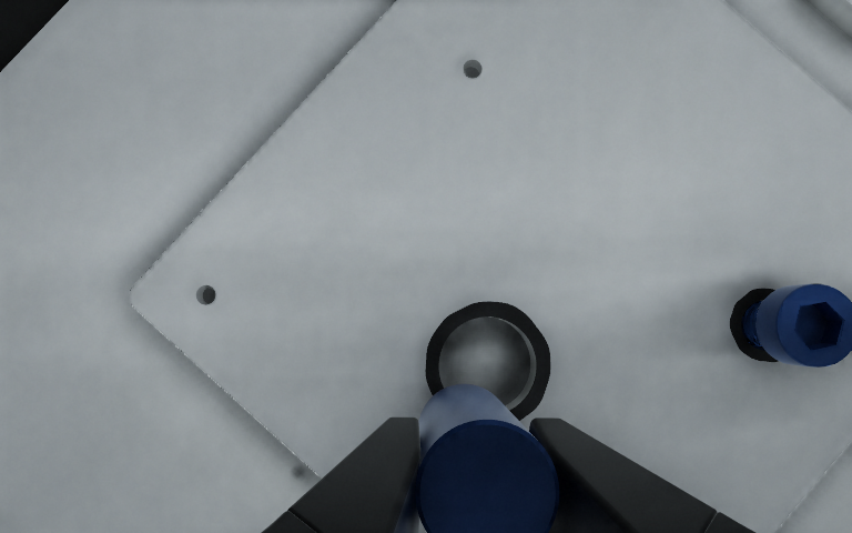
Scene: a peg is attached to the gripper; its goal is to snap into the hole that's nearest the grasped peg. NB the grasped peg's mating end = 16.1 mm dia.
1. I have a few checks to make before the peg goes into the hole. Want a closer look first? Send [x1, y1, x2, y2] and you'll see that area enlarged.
[280, 183, 630, 533]
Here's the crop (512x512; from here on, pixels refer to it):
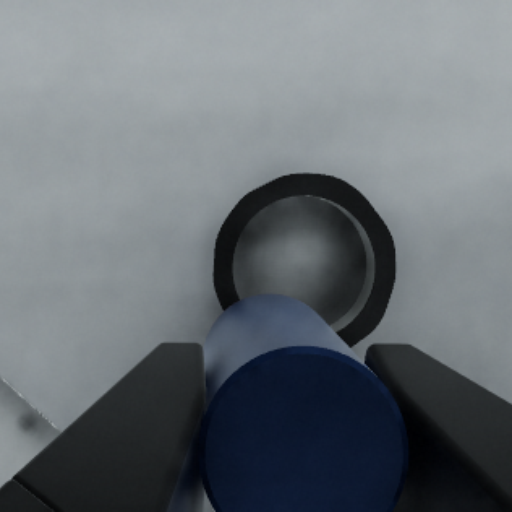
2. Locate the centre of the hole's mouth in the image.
(304, 267)
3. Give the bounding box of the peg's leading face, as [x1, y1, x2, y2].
[202, 293, 336, 430]
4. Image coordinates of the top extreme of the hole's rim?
(304, 194)
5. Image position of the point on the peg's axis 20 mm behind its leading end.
(279, 388)
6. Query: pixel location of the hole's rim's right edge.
(376, 267)
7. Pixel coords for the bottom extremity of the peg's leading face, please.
(269, 431)
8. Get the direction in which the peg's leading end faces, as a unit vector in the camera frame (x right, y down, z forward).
[0.00, 0.07, 1.00]
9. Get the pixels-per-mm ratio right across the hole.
8.4
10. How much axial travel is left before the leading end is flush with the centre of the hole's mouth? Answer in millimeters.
Hard to tell when looking along the axis: probably 0 to 8 mm. A side view would help.
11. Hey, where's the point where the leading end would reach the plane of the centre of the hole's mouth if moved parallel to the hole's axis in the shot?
(269, 361)
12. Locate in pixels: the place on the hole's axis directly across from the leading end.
(304, 267)
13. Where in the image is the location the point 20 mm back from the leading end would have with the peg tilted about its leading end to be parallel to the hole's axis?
(282, 389)
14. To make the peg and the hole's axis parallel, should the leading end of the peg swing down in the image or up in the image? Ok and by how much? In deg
0°
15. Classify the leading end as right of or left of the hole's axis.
Left
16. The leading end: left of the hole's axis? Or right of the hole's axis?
Left
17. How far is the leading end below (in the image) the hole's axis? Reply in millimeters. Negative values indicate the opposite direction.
11.0
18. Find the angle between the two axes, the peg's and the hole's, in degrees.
1
